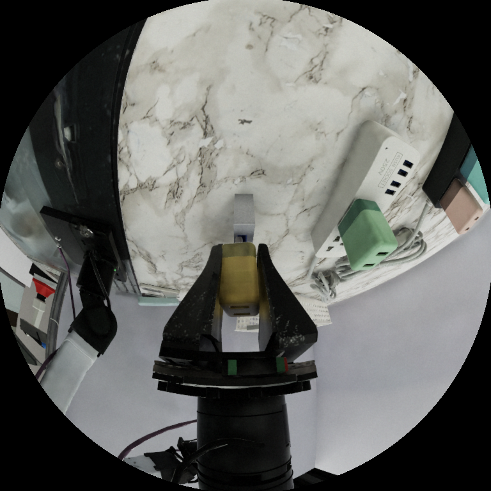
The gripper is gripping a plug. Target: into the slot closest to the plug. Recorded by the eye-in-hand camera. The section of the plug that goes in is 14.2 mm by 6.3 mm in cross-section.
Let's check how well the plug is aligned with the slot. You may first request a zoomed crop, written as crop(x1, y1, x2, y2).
crop(170, 210, 270, 310)
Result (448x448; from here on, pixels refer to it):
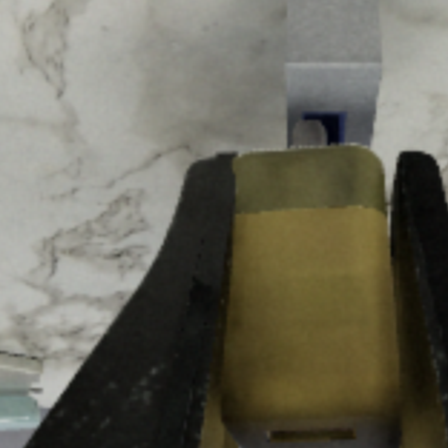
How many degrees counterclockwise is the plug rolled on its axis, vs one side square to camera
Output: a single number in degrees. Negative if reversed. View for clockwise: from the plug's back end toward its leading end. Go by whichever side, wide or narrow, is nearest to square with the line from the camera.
6
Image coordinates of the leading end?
(312, 142)
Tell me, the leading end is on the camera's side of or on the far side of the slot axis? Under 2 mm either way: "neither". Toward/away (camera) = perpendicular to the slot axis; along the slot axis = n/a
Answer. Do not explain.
neither
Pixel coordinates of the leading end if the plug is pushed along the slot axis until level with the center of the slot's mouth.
(312, 138)
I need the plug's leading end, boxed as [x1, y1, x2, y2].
[294, 118, 329, 165]
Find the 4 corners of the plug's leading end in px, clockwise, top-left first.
(294, 120), (322, 118), (329, 163), (303, 165)
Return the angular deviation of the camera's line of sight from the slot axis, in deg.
56 degrees
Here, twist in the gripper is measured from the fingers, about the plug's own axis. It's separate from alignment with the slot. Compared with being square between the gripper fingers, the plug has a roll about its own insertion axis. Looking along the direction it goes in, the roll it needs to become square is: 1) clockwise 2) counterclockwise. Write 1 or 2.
1
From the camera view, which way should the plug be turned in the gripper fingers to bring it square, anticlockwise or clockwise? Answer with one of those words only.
clockwise
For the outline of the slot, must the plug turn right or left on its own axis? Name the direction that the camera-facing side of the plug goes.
Right
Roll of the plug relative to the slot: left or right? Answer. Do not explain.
Left
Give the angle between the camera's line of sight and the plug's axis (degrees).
51 degrees
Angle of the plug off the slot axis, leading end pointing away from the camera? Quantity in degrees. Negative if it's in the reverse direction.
5
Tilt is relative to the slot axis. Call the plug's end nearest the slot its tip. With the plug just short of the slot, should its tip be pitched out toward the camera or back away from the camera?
Out toward the camera
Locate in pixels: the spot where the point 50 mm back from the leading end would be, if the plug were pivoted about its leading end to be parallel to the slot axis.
(313, 390)
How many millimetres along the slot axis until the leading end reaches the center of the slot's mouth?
1.1 mm
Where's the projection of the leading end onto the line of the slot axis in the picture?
(323, 142)
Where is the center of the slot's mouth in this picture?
(323, 137)
